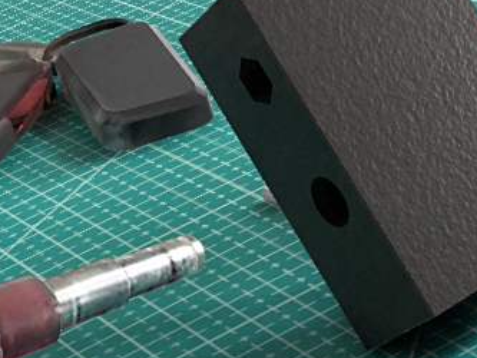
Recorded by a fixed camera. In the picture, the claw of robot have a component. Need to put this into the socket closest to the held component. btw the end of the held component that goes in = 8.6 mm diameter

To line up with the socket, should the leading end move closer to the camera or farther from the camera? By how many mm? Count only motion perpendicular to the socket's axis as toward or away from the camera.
5 mm farther

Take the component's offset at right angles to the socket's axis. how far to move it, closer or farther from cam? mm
farther, 5 mm

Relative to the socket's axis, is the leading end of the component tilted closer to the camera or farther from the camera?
farther

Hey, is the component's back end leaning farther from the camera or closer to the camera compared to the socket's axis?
closer

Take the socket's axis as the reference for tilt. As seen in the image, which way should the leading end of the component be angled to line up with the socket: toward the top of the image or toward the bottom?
top

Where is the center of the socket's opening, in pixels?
(329, 202)

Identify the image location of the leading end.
(195, 252)

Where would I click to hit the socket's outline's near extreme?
(342, 194)

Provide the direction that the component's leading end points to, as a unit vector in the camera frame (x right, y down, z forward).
[0.79, -0.26, 0.56]

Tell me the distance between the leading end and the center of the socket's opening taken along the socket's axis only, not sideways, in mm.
31

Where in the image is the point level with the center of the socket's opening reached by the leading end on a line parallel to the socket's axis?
(330, 175)

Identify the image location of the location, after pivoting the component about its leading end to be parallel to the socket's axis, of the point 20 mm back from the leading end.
(102, 305)

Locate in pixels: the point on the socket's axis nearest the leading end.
(196, 278)
